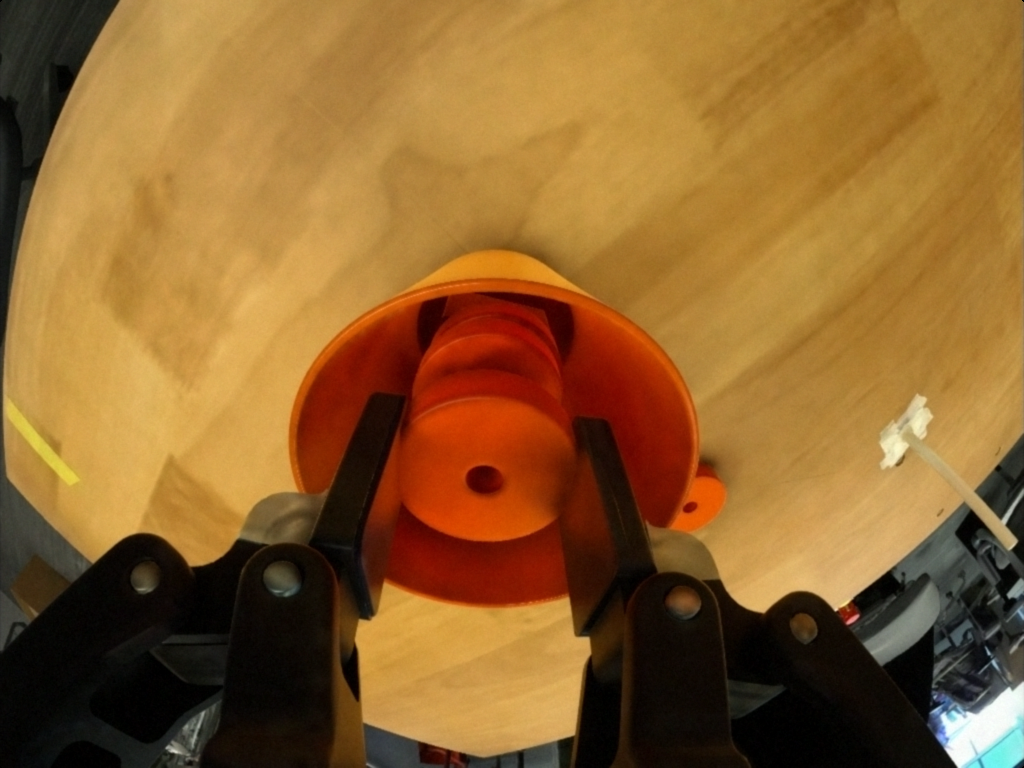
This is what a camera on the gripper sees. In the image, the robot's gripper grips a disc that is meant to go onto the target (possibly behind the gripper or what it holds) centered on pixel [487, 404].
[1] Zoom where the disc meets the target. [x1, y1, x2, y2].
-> [330, 250, 680, 600]
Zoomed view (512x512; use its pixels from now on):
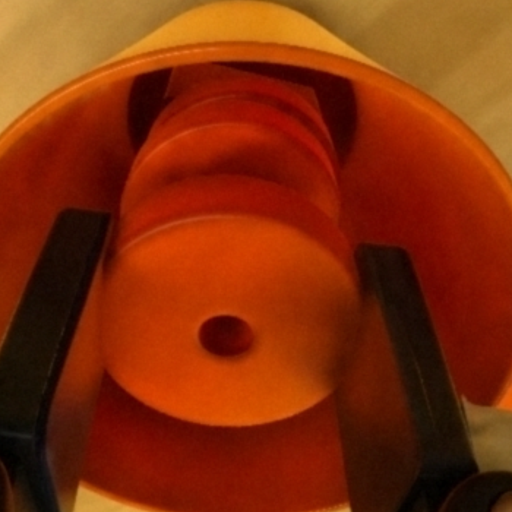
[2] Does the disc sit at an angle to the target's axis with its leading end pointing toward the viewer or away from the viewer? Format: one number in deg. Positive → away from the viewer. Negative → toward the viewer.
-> -1.7
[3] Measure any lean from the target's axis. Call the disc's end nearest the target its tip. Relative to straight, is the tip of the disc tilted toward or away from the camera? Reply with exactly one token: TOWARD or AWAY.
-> TOWARD
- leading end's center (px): [227, 289]
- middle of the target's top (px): [230, 226]
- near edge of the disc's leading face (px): [232, 172]
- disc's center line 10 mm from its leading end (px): [225, 336]
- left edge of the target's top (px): [118, 221]
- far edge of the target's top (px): [226, 315]
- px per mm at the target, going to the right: 6.1
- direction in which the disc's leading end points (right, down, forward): [-0.02, -0.49, 0.87]
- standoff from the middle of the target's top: 17.4 mm
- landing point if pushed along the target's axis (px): [230, 226]
